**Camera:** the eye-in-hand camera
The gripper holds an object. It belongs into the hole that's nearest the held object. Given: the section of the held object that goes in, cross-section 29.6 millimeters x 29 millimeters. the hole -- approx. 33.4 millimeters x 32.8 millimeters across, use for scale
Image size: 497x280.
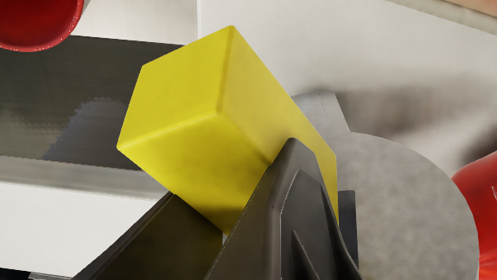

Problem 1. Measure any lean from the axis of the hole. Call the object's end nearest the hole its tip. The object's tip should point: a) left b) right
a
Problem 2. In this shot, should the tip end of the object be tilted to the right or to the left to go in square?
It should be tilted to the left.
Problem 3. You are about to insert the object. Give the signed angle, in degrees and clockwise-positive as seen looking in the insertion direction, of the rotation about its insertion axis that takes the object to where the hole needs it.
-2°
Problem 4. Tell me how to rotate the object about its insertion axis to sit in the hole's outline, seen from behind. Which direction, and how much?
Counterclockwise, 2 degrees
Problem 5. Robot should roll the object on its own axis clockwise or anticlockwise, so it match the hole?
anticlockwise
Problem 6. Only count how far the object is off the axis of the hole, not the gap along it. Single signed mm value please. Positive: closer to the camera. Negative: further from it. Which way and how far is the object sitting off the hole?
-4
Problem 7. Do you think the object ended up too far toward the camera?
No
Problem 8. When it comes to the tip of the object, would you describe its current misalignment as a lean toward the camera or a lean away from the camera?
Away
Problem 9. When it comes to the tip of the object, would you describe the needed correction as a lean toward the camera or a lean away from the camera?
Toward
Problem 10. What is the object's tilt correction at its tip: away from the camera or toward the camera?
The tip needs 7° toward the camera.
